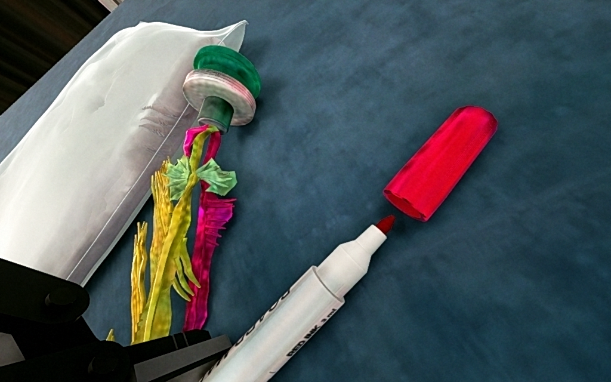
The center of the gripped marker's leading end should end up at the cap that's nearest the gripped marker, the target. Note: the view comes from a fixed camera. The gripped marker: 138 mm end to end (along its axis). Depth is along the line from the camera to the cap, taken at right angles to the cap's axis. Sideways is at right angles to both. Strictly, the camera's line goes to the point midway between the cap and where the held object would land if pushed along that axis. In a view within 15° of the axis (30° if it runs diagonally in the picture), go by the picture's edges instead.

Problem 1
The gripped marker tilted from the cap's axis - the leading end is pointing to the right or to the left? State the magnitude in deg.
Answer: 4° right

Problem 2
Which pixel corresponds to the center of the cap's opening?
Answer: (403, 205)

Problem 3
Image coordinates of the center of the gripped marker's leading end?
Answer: (393, 216)

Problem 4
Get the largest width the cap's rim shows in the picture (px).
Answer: 40

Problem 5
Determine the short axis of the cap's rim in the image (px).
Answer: 9

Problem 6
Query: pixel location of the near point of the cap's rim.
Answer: (406, 202)

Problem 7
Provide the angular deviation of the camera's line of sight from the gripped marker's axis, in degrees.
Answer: 79

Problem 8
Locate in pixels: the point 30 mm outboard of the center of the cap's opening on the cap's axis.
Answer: (347, 272)

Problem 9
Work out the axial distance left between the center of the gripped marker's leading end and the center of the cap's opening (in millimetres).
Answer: 5.0

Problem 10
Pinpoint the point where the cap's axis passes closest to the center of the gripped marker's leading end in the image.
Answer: (394, 216)
